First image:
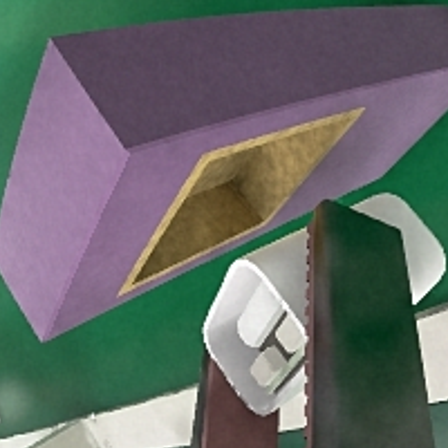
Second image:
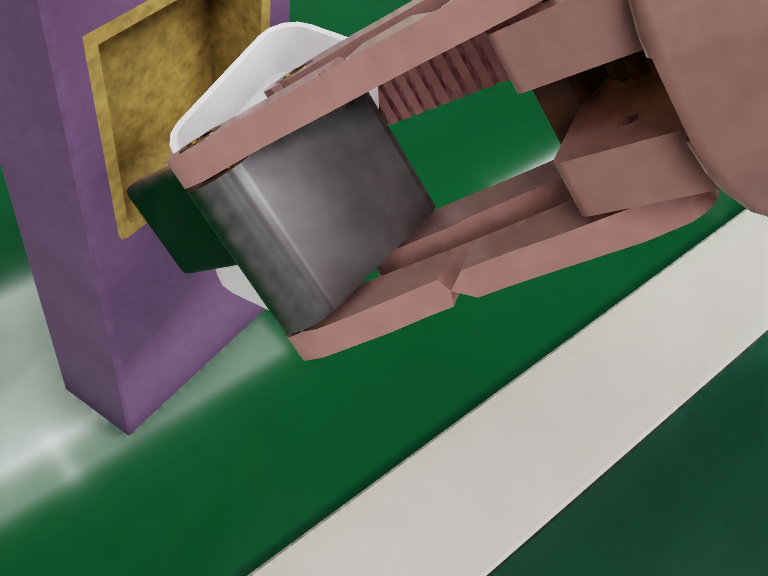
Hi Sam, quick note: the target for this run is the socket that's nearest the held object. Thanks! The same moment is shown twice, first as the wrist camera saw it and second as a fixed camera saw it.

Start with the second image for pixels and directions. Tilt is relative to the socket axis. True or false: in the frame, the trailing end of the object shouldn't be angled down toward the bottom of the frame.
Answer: False

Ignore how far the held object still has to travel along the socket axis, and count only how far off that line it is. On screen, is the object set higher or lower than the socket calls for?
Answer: lower

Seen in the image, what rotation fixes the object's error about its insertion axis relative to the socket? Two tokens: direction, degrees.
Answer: clockwise 10
